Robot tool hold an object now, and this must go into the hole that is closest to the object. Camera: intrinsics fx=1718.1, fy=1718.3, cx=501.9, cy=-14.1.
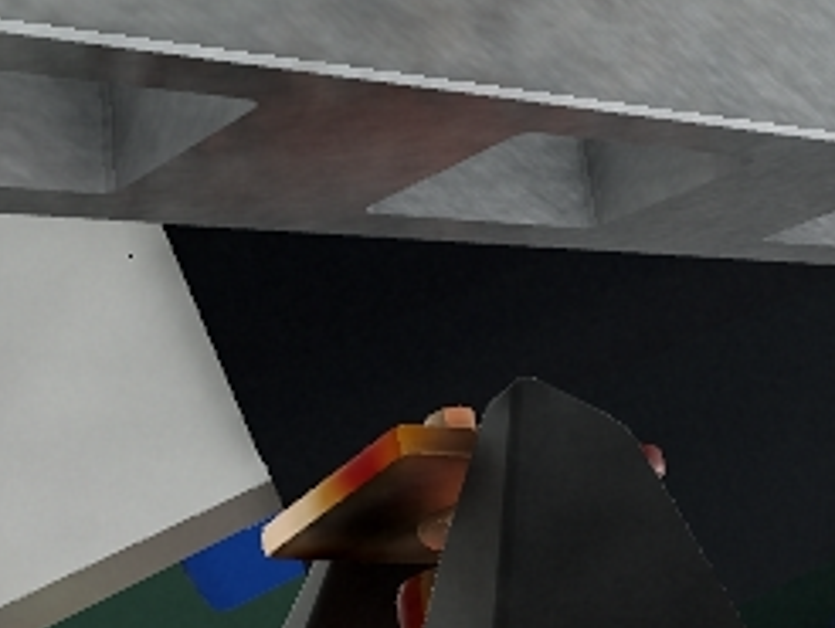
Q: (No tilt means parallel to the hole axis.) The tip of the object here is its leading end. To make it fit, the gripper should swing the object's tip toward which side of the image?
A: Right
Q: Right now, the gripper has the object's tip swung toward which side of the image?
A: Left
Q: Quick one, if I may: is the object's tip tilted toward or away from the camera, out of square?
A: Away
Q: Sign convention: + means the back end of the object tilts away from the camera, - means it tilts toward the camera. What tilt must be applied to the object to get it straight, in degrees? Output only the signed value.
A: +13
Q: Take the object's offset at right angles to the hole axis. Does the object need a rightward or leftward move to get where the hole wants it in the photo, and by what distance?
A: Rightward, 11.5 mm
